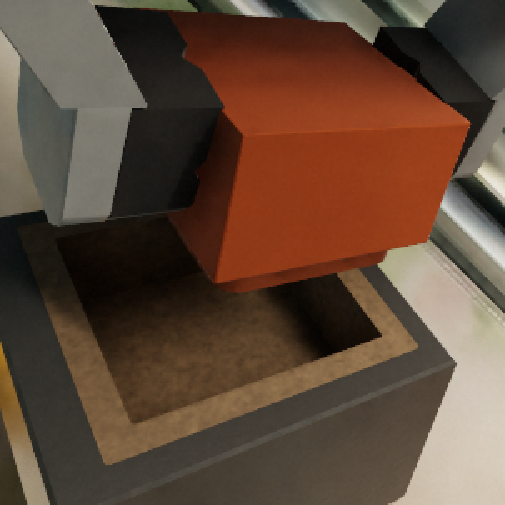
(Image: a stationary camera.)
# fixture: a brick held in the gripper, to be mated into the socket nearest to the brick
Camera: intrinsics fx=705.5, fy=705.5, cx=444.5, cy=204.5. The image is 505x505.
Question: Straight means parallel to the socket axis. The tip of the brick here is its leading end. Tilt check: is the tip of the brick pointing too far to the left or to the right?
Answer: left
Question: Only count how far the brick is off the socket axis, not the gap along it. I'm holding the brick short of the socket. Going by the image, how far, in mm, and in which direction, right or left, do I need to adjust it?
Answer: 5.8 mm, left
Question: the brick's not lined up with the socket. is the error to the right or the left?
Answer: to the right
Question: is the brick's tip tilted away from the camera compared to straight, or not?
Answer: no
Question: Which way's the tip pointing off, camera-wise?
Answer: Toward the camera.
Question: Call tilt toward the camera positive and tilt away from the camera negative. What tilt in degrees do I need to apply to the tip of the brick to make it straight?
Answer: -5°
